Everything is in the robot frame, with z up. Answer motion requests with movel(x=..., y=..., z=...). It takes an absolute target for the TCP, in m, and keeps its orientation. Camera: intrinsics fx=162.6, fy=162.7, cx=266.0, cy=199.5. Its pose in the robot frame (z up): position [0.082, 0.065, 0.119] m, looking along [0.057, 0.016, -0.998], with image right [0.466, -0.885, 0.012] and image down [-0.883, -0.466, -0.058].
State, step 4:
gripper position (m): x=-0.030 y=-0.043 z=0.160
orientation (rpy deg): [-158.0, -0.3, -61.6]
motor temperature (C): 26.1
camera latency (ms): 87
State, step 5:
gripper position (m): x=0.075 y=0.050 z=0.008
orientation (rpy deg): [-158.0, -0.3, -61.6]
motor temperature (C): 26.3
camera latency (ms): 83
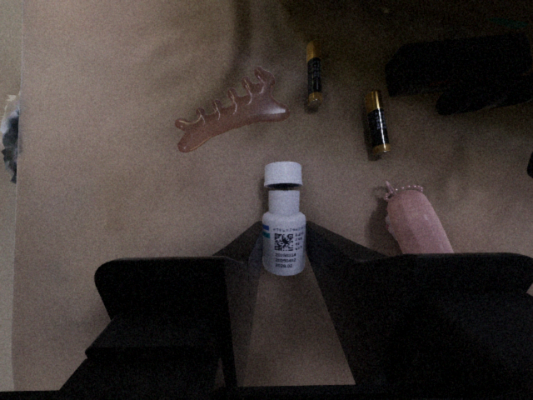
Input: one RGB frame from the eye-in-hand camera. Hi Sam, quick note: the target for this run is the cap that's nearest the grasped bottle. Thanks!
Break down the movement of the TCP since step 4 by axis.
x=0.105 y=0.093 z=-0.152
